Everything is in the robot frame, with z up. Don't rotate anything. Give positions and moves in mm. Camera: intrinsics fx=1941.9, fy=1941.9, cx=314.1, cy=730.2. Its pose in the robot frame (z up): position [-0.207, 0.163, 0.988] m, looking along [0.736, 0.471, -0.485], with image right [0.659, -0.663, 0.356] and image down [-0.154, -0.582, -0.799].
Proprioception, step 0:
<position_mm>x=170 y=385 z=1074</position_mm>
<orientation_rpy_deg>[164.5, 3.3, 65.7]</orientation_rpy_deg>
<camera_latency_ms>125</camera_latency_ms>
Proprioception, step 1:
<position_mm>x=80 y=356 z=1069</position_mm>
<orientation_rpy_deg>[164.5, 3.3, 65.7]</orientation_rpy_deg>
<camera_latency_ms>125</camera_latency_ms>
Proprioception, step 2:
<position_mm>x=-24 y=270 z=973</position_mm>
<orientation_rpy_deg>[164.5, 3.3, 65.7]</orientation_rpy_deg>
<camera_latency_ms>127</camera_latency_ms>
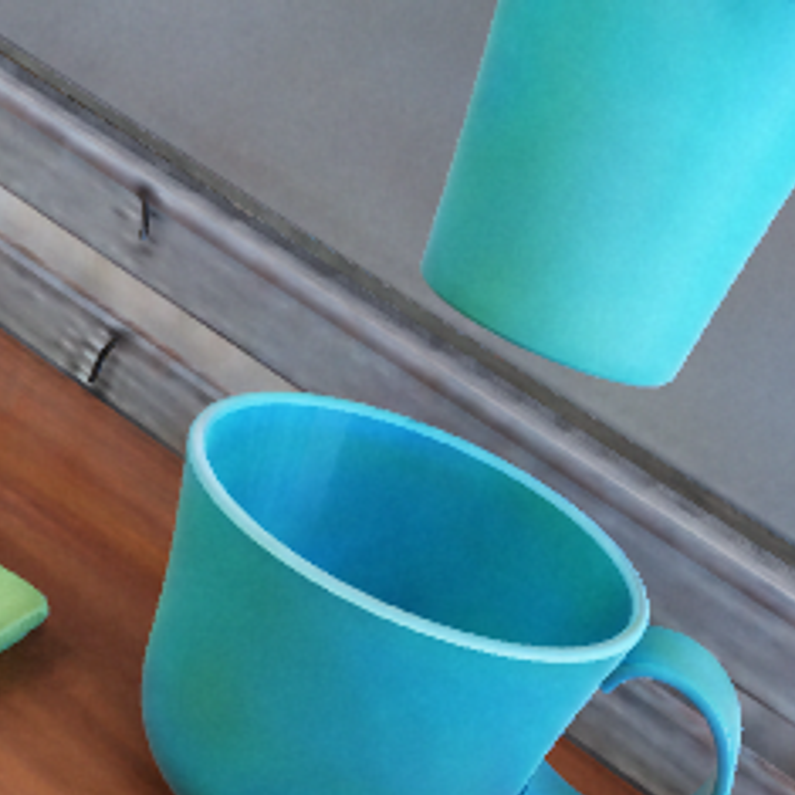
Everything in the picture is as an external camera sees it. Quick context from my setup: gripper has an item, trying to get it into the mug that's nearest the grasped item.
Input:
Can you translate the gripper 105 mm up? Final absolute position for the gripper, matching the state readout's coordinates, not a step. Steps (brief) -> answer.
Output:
Now at x=-24 y=270 z=973
Move by x=0 y=0 z=105
x: -24 + 0 = -24
y: 270 + 0 = 270
z: 973 + 105 = 1078
Final answer: x=-24 y=270 z=1078

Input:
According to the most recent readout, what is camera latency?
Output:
127 ms

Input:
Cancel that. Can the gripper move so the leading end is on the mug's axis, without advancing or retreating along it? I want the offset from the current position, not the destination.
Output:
x=3 y=6 z=0
